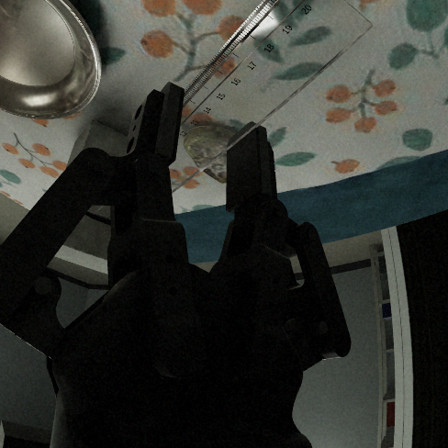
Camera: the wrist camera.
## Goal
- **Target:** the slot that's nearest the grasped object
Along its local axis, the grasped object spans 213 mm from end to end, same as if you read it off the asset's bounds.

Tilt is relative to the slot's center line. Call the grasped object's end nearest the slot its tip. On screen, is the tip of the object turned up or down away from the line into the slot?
down
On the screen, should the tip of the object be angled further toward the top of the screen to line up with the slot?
Yes
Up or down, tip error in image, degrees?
Down 2°
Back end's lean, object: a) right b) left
b
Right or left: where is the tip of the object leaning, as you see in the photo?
right
